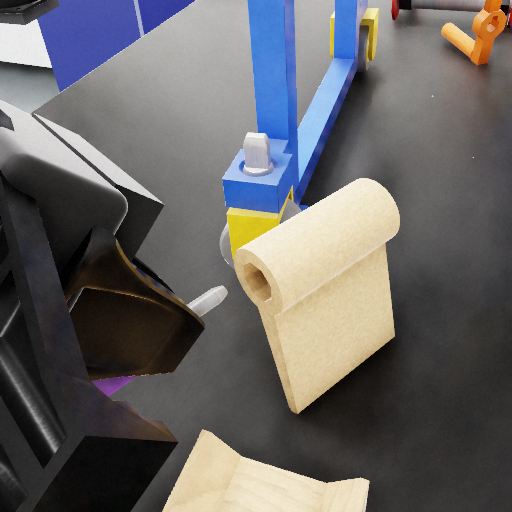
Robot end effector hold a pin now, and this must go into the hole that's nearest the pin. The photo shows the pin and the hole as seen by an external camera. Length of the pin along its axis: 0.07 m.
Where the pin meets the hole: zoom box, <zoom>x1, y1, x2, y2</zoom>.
<zoom>180, 220, 290, 330</zoom>
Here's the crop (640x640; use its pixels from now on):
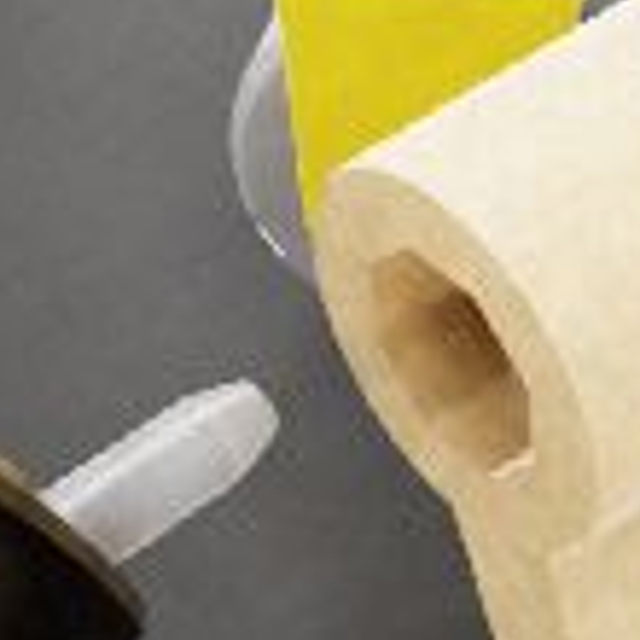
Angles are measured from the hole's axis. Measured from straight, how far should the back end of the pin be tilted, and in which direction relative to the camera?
5°, toward the camera
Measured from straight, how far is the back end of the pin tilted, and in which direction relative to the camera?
5°, away from the camera
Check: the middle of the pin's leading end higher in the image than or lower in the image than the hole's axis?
higher
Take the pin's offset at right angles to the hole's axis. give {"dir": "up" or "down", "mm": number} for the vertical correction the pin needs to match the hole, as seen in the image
{"dir": "down", "mm": 3.9}
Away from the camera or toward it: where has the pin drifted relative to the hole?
Away from it
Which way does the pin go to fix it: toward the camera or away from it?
Toward the camera, 7.1 mm.
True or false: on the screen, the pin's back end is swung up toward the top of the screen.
False
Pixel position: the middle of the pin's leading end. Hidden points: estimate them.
[261, 404]
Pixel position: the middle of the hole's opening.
[449, 363]
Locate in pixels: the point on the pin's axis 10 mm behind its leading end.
[131, 493]
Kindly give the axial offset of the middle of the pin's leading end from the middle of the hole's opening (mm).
9.0
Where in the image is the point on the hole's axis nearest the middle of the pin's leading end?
[333, 436]
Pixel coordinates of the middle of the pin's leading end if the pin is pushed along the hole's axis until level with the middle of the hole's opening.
[375, 334]
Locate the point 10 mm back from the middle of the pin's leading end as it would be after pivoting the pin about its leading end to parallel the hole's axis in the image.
[130, 485]
